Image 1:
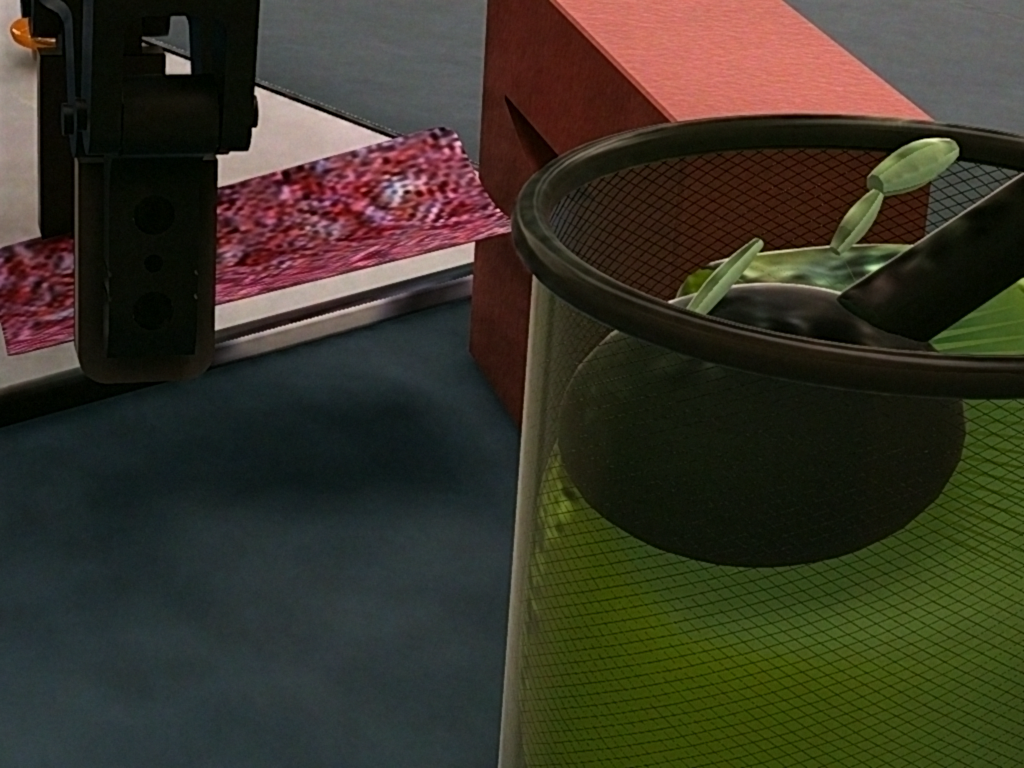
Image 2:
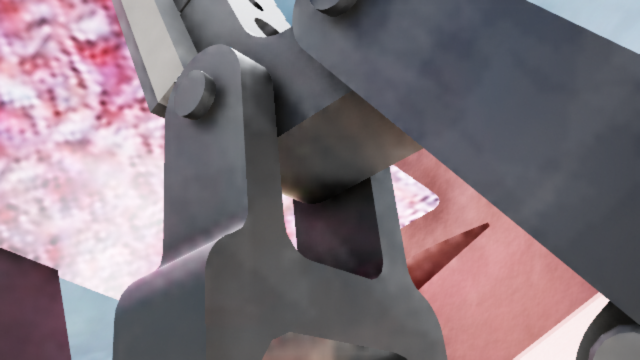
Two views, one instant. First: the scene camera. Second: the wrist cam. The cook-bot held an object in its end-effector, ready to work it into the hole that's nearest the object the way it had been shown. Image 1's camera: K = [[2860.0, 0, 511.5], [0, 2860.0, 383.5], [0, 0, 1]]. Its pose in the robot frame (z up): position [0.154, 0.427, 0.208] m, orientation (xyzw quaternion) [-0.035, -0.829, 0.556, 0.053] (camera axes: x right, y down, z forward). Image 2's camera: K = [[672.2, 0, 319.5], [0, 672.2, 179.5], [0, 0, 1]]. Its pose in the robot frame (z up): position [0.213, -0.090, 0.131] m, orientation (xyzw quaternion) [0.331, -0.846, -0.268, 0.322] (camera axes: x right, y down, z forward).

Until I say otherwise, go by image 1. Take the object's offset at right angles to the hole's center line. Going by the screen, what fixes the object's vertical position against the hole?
Bring it higher
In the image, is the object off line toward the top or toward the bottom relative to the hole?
Toward the bottom
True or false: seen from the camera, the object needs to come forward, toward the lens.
True
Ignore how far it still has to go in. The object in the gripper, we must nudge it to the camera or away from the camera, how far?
To the camera, 1.0 mm.
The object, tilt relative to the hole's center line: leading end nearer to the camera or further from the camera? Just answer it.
nearer
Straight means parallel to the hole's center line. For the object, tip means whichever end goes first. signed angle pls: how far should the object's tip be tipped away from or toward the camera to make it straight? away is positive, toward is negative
+5°
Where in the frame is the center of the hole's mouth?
[546, 166]
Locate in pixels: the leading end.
[491, 188]
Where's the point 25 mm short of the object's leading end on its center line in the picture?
[353, 224]
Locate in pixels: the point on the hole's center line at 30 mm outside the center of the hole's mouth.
[379, 172]
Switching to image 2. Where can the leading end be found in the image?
[351, 275]
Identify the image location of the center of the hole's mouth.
[386, 295]
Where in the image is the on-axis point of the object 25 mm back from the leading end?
[264, 230]
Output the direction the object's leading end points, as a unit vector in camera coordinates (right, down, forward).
[0.73, 0.44, 0.52]
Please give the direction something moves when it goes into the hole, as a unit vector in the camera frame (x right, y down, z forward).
[0.67, 0.29, 0.68]
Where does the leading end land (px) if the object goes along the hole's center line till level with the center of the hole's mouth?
[379, 284]
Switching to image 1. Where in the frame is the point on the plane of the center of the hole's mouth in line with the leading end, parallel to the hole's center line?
[545, 186]
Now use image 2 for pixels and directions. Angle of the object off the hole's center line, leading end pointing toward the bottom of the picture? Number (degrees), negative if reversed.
9
